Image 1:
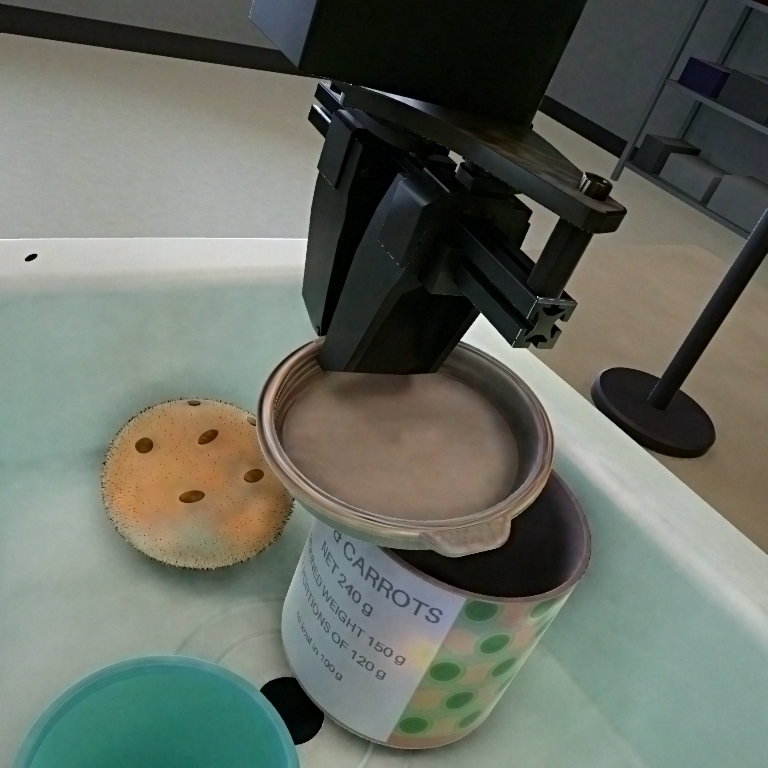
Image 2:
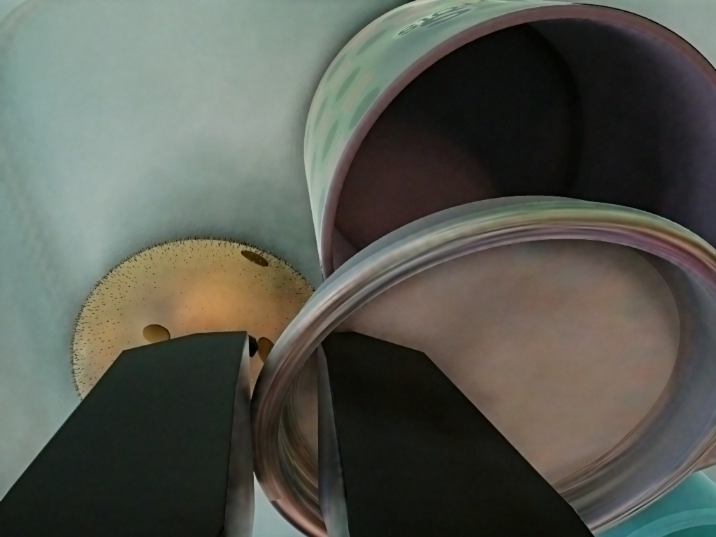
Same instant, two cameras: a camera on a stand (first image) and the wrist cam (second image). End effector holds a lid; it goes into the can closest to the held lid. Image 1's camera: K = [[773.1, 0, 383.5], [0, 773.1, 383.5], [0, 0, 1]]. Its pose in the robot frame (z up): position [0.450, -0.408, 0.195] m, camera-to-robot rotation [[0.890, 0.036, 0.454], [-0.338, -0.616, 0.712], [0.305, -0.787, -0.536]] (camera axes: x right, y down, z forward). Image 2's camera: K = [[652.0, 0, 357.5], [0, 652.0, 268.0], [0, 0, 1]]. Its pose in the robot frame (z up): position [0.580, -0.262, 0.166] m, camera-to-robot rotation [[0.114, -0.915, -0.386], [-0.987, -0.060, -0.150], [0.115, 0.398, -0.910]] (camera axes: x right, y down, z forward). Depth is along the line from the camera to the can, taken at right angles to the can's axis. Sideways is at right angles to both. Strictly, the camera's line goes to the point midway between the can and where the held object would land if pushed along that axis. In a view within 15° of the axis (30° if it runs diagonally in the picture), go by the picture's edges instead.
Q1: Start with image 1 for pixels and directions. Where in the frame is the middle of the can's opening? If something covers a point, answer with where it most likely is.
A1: (466, 493)
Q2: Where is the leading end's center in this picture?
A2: (401, 444)
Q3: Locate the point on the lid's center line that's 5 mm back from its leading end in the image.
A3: (404, 428)
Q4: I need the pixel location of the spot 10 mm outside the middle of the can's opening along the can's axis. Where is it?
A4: (482, 462)
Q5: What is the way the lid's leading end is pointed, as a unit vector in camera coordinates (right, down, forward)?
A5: [-0.12, 0.75, 0.64]
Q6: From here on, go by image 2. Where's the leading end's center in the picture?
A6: (486, 379)
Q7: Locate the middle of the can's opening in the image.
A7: (541, 241)
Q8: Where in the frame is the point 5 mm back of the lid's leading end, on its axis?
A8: (497, 406)
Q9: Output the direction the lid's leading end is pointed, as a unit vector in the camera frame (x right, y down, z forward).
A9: [-0.12, -0.58, 0.80]
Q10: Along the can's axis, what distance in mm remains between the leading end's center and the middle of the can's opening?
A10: 8.8 mm
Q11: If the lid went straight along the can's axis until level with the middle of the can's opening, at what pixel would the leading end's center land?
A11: (469, 347)
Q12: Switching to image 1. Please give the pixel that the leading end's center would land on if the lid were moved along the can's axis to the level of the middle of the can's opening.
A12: (389, 473)
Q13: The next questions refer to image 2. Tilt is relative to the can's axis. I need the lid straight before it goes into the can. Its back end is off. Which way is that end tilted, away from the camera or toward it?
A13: Away from the camera.
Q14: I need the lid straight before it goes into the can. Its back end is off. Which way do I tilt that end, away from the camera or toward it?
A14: Toward the camera.
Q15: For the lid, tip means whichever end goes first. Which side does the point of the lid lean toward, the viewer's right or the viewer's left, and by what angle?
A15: The viewer's right, 6.7°
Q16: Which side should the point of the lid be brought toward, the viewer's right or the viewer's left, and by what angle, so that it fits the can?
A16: The viewer's left, 6.7°
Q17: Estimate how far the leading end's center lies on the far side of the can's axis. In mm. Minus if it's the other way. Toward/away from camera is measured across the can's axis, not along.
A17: +7.8
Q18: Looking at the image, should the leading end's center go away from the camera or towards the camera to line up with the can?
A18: Towards
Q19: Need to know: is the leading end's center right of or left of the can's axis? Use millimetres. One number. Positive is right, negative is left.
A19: -17.3
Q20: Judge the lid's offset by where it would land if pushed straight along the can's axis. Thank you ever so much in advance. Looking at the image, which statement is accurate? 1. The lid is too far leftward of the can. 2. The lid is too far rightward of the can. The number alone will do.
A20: 1
